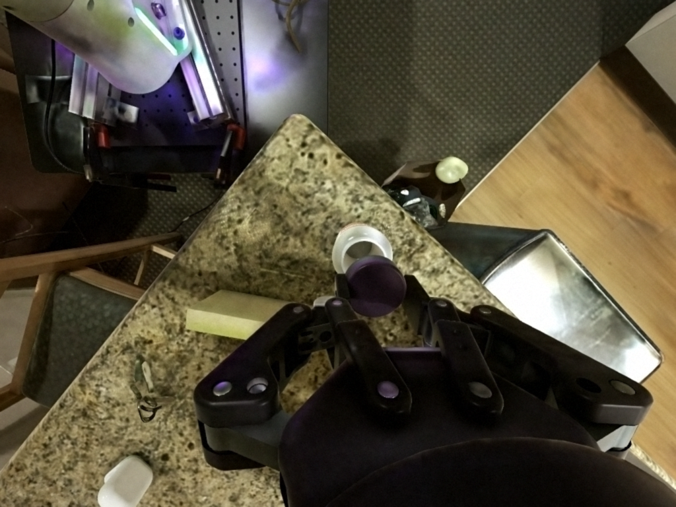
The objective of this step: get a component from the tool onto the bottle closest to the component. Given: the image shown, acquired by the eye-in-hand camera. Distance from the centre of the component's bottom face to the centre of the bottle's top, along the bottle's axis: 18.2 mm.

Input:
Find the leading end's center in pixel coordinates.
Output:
x=372, y=282

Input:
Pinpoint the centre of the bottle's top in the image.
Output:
x=364, y=261

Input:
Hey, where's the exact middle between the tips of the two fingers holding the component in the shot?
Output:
x=372, y=286

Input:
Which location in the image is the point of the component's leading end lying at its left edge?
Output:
x=343, y=283

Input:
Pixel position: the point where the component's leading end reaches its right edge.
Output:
x=401, y=281

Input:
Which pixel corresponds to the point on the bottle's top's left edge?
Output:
x=340, y=261

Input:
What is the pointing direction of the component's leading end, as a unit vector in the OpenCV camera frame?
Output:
[-0.05, -0.33, 0.94]

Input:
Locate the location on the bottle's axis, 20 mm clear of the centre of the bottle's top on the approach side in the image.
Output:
x=366, y=267

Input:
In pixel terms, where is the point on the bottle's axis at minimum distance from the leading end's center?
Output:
x=366, y=266

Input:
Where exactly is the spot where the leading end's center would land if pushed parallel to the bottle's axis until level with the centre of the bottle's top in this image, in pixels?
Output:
x=369, y=275

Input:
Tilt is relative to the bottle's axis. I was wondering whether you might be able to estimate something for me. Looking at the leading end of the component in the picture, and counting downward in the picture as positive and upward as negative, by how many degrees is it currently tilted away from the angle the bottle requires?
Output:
-10.1°

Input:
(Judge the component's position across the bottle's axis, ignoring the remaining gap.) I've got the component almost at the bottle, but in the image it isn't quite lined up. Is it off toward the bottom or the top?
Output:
bottom

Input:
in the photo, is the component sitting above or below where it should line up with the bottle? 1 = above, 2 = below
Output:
2
